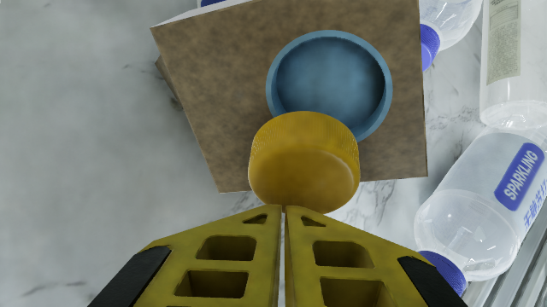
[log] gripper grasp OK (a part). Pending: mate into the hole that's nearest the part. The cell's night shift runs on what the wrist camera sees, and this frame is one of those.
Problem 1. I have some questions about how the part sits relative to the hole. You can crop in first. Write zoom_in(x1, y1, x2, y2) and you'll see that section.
zoom_in(200, 0, 460, 260)
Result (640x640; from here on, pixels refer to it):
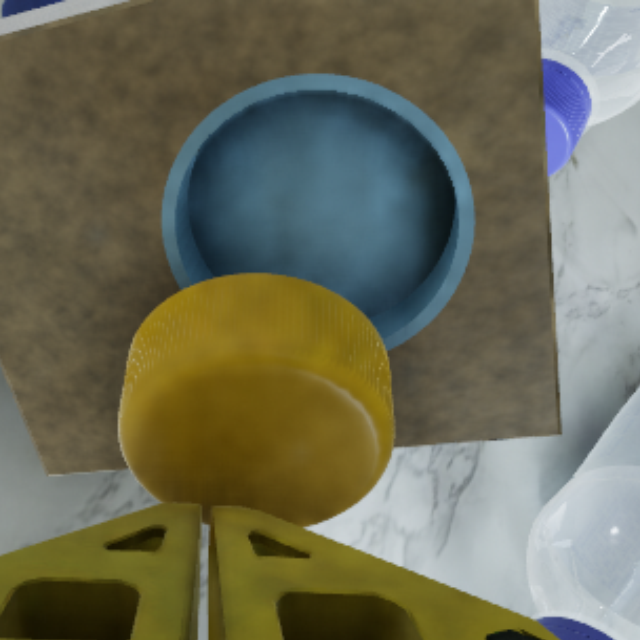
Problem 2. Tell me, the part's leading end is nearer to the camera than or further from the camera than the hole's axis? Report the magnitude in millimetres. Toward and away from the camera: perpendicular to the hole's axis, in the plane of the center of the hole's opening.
14.9 mm further
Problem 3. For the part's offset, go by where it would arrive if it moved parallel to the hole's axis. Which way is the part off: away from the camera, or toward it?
away
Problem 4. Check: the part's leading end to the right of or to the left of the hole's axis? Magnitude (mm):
2.1 mm left
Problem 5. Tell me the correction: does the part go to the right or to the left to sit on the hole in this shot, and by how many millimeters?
To the right, 2.1 millimeters
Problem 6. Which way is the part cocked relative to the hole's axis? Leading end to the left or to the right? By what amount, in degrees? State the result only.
8° left
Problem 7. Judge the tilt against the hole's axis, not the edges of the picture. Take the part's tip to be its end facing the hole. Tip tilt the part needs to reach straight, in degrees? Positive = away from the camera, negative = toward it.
+9°
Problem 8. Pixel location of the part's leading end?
(256, 378)
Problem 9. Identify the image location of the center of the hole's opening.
(311, 233)
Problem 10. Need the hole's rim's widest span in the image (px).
283
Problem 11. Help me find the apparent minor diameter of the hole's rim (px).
263
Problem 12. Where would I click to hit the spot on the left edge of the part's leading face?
(128, 359)
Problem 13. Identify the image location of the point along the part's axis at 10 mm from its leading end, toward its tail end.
(253, 440)
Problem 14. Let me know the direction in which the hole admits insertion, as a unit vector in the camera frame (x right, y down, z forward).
[0.21, -0.53, 0.82]
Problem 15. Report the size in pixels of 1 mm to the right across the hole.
8.6
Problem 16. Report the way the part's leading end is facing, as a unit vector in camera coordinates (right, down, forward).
[0.09, -0.67, 0.74]
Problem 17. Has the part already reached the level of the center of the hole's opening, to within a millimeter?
No
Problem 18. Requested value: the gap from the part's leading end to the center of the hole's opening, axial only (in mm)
10.1
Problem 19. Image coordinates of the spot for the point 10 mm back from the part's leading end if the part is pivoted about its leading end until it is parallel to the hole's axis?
(243, 427)
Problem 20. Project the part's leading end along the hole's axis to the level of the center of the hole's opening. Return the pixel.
(267, 336)
